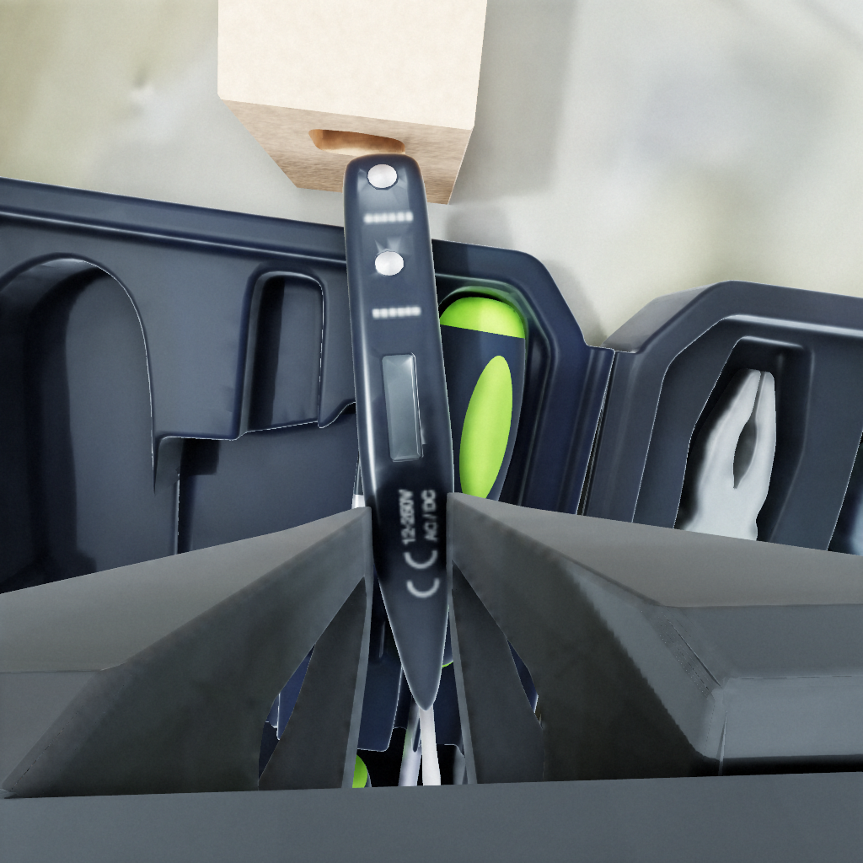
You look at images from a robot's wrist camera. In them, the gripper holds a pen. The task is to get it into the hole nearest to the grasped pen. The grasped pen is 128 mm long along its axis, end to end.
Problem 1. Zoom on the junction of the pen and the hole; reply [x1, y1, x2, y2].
[190, 0, 680, 490]
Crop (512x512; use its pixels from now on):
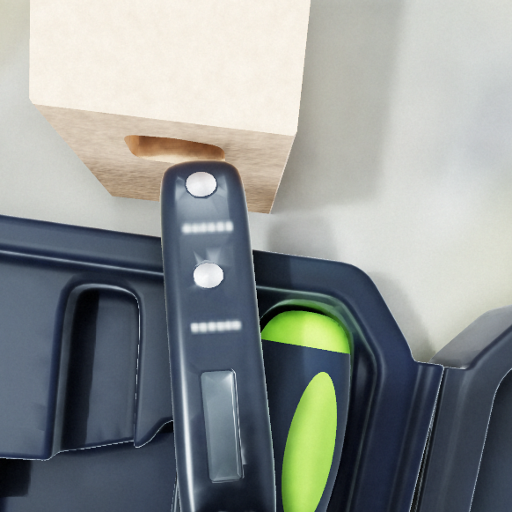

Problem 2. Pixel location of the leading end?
(200, 166)

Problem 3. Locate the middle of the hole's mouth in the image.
(176, 151)

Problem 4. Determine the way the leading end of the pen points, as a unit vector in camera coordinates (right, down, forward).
[-0.08, -0.99, -0.10]

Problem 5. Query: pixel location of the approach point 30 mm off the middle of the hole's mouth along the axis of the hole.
(166, 322)

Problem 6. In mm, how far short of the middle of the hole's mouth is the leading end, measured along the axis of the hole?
3 mm

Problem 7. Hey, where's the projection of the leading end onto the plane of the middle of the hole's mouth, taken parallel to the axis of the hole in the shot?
(201, 146)

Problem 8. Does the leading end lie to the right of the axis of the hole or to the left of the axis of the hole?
Right

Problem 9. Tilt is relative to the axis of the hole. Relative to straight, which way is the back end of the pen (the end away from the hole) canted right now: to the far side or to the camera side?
Camera side

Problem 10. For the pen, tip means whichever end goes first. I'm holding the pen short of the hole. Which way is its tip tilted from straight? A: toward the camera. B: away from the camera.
B

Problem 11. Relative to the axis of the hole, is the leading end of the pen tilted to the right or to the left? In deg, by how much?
9° left

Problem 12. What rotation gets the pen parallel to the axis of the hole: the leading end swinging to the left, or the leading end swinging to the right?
Right

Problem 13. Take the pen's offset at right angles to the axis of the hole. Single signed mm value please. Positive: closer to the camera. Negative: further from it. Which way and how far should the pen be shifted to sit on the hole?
-5

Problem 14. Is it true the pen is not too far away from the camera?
Yes
